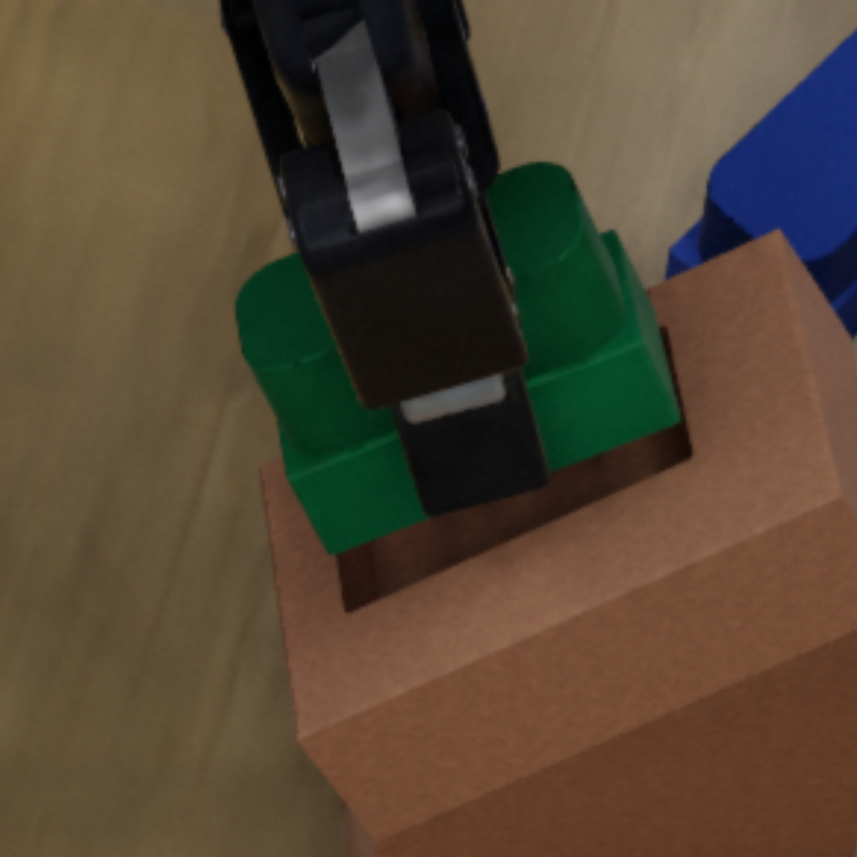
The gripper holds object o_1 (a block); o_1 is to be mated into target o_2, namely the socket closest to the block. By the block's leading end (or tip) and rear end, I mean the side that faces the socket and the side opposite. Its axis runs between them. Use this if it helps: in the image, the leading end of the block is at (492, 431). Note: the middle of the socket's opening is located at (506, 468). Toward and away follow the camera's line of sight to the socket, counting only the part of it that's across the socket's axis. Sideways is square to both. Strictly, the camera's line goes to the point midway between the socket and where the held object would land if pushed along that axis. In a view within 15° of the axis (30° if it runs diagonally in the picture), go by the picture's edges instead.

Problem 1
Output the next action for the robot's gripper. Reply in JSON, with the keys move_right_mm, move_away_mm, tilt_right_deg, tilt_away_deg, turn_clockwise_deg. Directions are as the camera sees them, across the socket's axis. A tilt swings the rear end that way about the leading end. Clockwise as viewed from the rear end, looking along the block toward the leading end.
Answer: {"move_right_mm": -1.8, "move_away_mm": 0.3, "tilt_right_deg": -7, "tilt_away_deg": -1, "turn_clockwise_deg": 2}
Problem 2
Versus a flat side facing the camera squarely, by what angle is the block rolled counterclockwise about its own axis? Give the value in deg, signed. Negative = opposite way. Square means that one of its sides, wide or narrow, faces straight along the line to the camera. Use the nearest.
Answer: -10
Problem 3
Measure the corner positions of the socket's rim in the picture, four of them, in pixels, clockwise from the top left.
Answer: (324, 480), (666, 323), (694, 457), (344, 615)
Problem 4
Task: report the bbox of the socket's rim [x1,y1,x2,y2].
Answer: [324, 323, 694, 615]
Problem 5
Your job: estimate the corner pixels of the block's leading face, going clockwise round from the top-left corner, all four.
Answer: (307, 439), (653, 306), (682, 423), (328, 557)
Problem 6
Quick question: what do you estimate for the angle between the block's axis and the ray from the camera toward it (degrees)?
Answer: 51
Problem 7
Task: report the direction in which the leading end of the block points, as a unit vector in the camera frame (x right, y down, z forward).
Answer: [0.35, 0.69, 0.63]
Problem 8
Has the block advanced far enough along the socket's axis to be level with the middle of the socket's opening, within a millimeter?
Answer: No
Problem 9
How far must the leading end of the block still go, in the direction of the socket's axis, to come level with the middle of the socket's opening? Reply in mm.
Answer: 8.7 mm
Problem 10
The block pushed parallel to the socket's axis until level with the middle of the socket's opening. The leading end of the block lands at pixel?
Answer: (515, 463)
